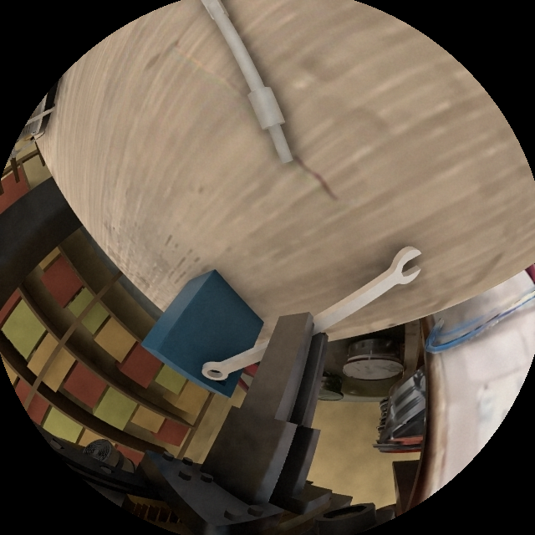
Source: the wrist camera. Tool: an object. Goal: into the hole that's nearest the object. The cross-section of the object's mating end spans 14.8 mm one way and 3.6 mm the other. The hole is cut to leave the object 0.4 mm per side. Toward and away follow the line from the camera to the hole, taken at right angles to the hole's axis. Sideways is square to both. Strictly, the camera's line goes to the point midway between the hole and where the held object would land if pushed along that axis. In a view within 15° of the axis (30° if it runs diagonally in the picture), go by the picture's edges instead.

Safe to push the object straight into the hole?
Not yet. Tilt the object's tail end 26 degrees down in the image and 5 degrees closer to the camera, pivoting on its leading end. Shift the object 1 mm down in the image and 11 mm farther from the camera. Then guide it straight in.

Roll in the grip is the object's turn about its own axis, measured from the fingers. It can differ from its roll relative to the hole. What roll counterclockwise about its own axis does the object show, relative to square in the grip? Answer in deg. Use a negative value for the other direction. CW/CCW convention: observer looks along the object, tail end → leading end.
-1

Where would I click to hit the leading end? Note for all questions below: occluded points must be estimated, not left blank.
(206, 374)

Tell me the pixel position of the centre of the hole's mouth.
(217, 378)

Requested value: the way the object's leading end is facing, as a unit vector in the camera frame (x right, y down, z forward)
[-0.81, 0.53, 0.23]

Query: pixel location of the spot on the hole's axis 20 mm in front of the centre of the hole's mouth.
(238, 384)

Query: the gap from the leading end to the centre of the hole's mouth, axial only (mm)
4 mm

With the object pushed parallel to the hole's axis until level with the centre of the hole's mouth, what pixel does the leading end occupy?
(203, 373)

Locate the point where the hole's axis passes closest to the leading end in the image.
(221, 379)

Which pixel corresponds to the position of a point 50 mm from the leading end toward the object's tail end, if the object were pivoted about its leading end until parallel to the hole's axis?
(274, 390)
